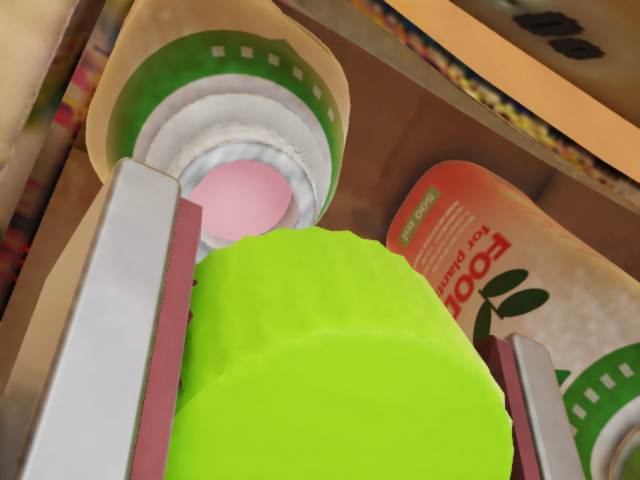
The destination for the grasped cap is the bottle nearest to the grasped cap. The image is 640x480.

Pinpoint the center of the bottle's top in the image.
(243, 212)
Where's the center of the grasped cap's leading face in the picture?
(292, 378)
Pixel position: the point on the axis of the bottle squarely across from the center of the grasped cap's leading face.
(298, 427)
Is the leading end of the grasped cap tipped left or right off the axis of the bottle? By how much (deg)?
left, 2 deg
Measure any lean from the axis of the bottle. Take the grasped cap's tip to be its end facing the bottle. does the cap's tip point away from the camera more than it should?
no
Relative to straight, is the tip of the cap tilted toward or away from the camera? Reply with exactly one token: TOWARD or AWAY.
TOWARD
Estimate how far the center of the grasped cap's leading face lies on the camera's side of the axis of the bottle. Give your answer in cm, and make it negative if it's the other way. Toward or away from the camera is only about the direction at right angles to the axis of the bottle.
0.6
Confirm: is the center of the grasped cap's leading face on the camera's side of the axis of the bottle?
yes
